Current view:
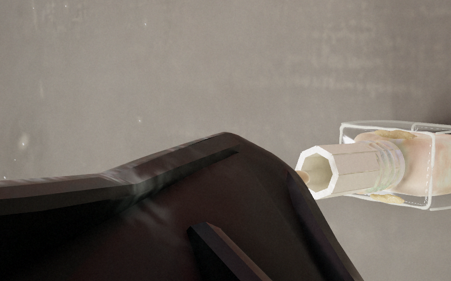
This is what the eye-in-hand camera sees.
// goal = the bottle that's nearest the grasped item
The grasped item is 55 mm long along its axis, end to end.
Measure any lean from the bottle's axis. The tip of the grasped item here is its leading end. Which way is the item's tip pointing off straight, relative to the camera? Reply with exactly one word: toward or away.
away

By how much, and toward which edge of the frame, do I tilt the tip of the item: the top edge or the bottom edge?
8° toward the bottom edge

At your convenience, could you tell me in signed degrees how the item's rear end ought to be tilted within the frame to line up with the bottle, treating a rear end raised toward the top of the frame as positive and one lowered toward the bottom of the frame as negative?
+8°
